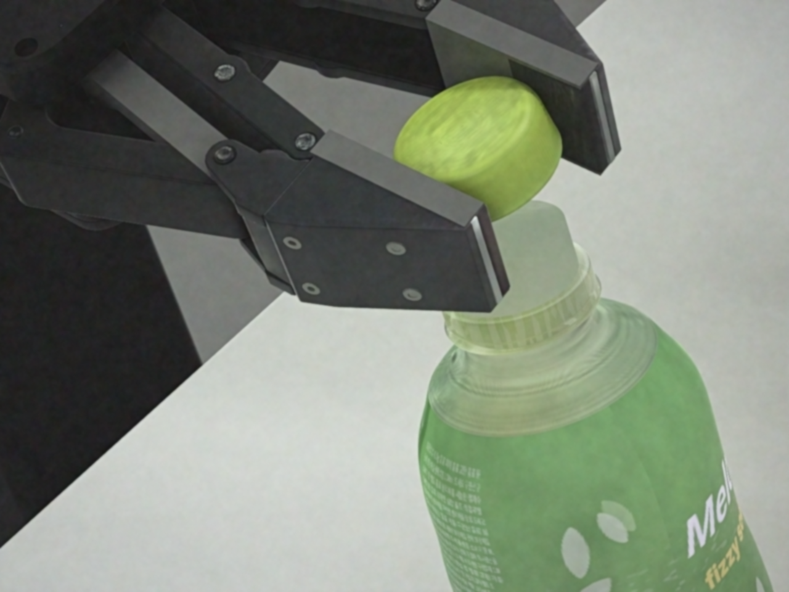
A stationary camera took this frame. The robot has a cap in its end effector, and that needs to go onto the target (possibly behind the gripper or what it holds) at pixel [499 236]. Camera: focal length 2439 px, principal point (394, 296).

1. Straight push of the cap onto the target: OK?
No. Tilt the cap's top 9° right and 9° away from the camera, pivoting on its leading end. Move the cap 1.4 mm left and 0.9 mm toward the camera. Then slide it straight on.
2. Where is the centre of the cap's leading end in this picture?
(487, 171)
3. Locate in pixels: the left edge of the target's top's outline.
(434, 257)
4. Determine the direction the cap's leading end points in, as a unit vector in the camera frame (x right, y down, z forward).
[0.42, 0.67, 0.61]
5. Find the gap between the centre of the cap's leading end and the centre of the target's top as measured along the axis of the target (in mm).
13.7 mm
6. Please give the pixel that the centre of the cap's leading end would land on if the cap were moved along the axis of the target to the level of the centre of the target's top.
(506, 231)
